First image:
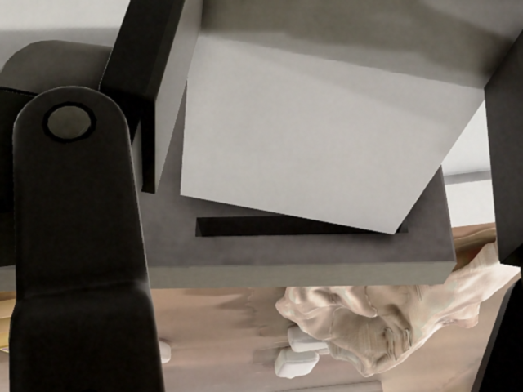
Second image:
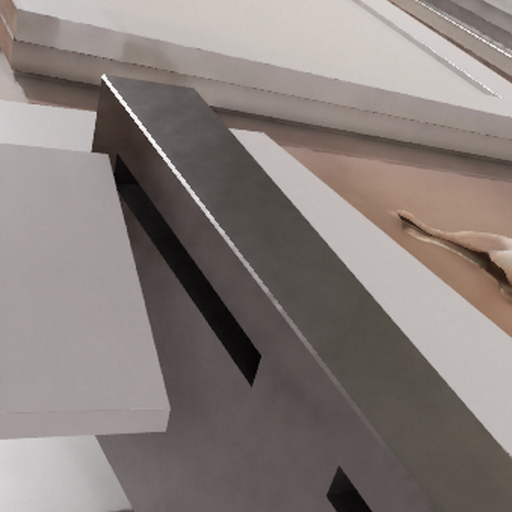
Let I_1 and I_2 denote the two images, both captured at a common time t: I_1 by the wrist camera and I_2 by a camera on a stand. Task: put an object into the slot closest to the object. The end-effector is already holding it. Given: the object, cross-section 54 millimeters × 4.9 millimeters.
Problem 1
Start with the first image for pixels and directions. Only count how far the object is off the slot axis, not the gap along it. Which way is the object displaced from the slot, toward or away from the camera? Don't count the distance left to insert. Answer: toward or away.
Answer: away
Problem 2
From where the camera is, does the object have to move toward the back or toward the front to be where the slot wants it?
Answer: front
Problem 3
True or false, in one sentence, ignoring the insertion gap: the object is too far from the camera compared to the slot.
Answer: True, it is too far from the camera.
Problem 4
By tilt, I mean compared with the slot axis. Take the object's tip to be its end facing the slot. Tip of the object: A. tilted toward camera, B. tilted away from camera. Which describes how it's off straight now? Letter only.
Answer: A
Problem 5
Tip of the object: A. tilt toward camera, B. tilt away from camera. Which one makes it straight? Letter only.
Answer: B
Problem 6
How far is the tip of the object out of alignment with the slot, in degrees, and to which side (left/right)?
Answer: 10 degrees, left
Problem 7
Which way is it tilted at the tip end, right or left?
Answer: left
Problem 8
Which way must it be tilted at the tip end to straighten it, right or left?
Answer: right
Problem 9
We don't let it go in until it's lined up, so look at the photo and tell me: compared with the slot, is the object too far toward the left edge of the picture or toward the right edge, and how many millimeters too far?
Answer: Toward the left edge, 3.1 mm
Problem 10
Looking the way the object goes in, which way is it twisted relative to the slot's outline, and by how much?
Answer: Clockwise, 8°
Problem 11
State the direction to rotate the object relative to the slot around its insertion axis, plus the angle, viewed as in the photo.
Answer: counterclockwise, 8°
